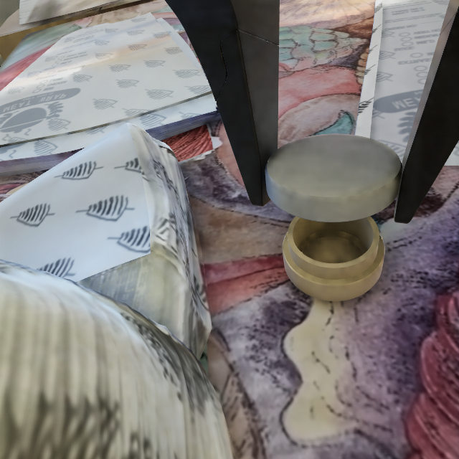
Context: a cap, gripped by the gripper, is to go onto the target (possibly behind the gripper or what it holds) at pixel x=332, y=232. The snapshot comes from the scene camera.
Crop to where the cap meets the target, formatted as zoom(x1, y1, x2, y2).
zoom(210, 100, 440, 330)
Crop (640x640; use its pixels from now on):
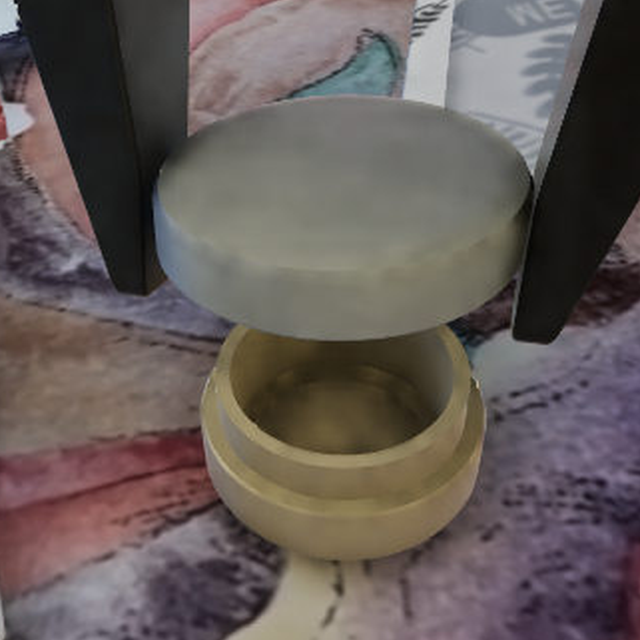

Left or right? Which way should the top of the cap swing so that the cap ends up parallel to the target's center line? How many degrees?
Left, 2°

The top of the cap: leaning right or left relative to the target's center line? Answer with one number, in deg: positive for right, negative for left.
+2

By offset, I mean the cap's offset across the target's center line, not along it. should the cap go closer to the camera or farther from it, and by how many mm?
farther from the camera, 6.6 mm

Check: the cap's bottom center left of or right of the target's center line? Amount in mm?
Left, 1.0 mm

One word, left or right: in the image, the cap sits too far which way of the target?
left

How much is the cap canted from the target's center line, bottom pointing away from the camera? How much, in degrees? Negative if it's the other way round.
-8

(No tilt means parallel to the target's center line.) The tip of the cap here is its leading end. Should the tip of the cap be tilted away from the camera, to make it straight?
Yes

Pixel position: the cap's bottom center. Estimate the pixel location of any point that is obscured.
(332, 235)

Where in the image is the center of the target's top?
(339, 369)

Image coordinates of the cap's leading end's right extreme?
(523, 236)

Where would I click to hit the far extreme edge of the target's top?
(340, 285)

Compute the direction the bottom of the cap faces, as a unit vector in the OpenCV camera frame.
[0.13, 0.78, 0.62]

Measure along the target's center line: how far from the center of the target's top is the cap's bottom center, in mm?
29.3 mm

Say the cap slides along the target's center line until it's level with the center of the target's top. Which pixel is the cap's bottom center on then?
(330, 405)
